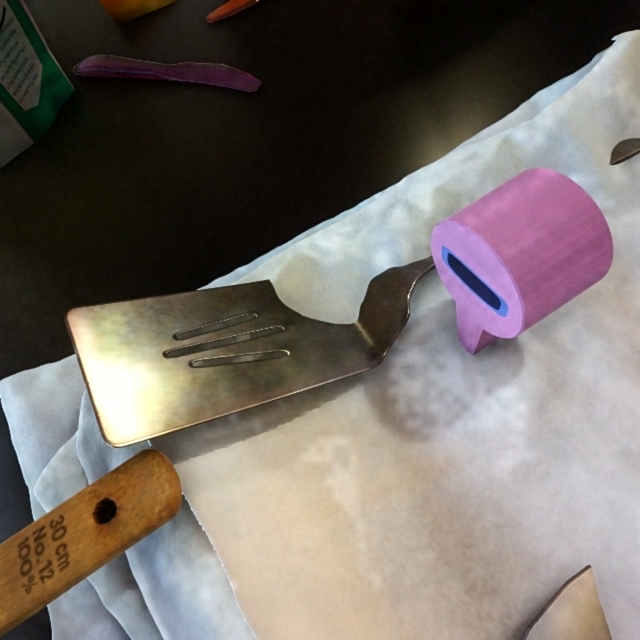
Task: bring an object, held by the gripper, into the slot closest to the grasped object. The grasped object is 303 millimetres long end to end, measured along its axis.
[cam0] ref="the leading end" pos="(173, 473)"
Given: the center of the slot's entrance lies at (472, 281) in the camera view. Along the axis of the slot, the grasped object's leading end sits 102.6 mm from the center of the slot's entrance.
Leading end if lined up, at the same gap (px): (164, 480)
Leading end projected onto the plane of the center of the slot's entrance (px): (459, 288)
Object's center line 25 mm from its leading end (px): (96, 524)
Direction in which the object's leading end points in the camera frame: [0.83, -0.54, 0.10]
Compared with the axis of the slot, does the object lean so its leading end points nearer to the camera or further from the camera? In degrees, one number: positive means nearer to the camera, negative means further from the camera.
+2
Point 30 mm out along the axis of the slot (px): (388, 335)
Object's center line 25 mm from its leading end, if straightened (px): (95, 523)
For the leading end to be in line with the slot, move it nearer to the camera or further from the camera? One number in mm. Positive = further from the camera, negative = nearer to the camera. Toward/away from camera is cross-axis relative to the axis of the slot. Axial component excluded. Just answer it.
-10
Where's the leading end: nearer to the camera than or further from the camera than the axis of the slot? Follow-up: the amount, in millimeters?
10 mm further
